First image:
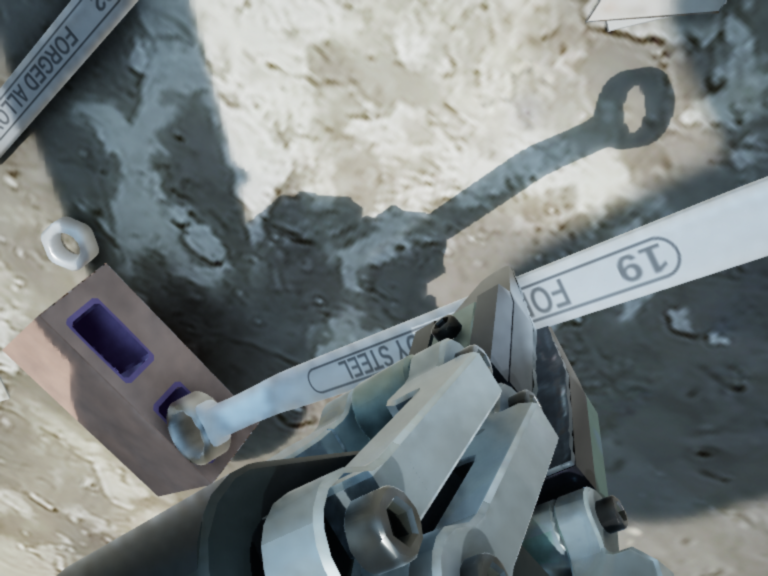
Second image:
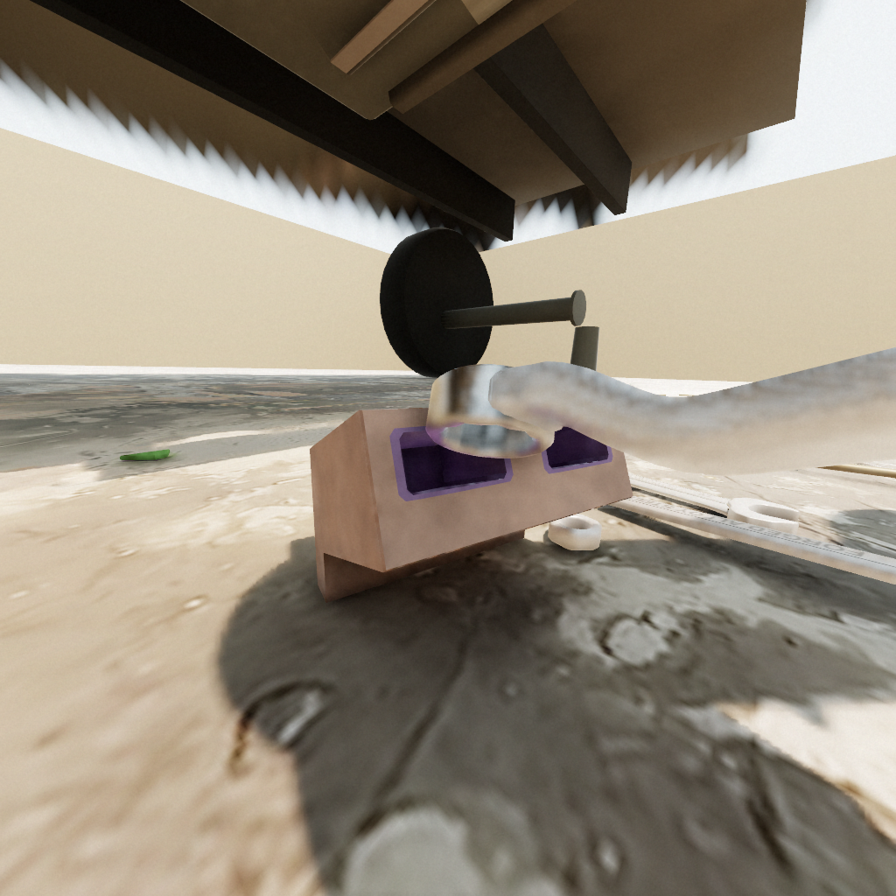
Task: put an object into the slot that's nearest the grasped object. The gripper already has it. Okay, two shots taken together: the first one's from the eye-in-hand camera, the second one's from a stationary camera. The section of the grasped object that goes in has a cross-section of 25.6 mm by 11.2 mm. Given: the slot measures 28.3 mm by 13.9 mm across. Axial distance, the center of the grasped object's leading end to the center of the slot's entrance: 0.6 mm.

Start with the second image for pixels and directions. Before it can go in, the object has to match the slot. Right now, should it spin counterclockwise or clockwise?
counterclockwise
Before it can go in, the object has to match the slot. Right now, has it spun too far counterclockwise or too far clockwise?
clockwise
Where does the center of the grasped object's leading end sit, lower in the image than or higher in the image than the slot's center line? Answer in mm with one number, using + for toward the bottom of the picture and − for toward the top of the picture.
-6.2
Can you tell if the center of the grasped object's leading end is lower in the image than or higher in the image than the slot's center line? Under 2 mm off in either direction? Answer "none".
higher
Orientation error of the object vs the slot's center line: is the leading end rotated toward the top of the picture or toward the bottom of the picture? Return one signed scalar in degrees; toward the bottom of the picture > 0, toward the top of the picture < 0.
0
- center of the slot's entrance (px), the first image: (193, 422)
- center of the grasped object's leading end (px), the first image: (183, 433)
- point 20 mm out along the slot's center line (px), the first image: (218, 413)
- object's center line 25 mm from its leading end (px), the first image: (214, 422)
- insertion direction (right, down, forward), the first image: [-0.66, 0.31, 0.68]
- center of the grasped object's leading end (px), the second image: (456, 430)
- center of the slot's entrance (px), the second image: (457, 457)
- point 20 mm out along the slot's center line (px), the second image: (516, 442)
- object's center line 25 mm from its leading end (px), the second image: (533, 401)
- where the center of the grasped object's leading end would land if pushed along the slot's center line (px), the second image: (454, 430)
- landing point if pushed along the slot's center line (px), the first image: (182, 433)
